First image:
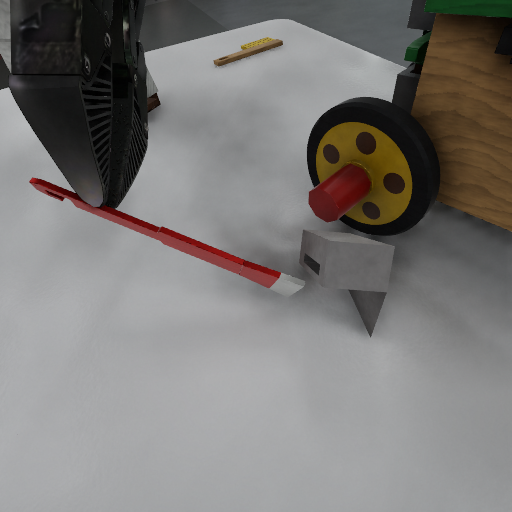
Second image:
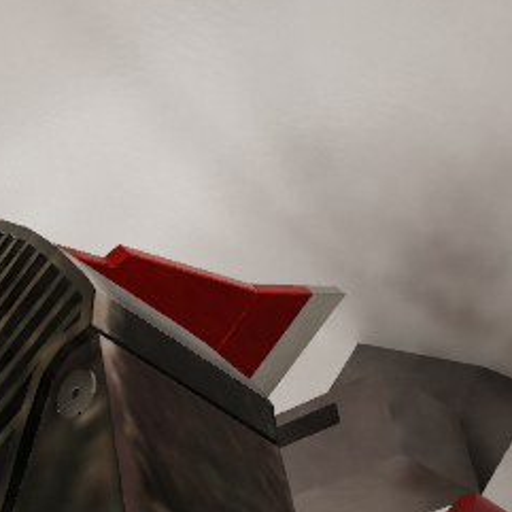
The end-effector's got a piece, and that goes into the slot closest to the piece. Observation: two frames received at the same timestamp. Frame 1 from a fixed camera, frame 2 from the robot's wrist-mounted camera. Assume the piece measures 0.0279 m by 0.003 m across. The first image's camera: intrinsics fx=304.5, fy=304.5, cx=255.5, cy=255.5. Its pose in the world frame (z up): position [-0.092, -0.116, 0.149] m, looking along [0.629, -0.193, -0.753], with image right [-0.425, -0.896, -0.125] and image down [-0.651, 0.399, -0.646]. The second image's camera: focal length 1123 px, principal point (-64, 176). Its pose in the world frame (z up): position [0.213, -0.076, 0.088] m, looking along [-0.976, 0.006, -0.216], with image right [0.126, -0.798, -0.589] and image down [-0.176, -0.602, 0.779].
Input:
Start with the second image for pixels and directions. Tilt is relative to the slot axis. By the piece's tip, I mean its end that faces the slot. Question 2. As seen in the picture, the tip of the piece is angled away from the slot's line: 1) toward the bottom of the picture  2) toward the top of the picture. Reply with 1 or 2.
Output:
2

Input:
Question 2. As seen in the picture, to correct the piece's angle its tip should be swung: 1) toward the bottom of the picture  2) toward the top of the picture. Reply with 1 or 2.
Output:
1

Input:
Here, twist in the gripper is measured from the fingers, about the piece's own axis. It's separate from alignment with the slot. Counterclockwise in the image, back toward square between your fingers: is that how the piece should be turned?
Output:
No

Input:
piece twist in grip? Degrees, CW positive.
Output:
-23°

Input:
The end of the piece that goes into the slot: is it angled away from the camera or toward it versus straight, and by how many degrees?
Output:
Away from the camera, 16°

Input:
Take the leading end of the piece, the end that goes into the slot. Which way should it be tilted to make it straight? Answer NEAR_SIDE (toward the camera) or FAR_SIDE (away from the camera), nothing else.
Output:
NEAR_SIDE

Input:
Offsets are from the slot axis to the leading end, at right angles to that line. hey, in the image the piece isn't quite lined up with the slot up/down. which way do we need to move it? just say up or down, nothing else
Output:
down

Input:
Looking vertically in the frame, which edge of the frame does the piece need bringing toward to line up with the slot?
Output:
The bottom edge

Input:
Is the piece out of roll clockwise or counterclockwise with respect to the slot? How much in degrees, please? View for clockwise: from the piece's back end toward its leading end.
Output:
Counterclockwise, 29°

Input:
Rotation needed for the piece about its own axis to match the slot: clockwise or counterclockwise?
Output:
Clockwise
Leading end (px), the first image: (296, 290)
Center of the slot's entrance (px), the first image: (311, 263)
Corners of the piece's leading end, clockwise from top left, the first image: (289, 292), (306, 280), (304, 286), (288, 297)
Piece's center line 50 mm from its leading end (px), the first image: (204, 252)
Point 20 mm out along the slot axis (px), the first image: (268, 259)
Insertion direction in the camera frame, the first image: [0.99, 0.08, 0.07]
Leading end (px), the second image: (301, 342)
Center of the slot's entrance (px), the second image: (278, 437)
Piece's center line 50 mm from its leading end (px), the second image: (169, 310)
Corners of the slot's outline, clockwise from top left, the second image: (221, 451), (335, 401), (340, 422), (224, 471)
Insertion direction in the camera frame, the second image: [0.78, 0.42, 0.46]
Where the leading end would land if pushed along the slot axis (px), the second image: (309, 347)
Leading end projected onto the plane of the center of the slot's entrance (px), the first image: (301, 290)

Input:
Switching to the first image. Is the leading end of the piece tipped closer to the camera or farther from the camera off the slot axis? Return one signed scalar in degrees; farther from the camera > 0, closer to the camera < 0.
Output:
-1

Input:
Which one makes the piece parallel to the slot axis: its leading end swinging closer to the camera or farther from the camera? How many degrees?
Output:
Farther, 1°

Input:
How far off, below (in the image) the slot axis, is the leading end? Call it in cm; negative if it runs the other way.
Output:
1.3
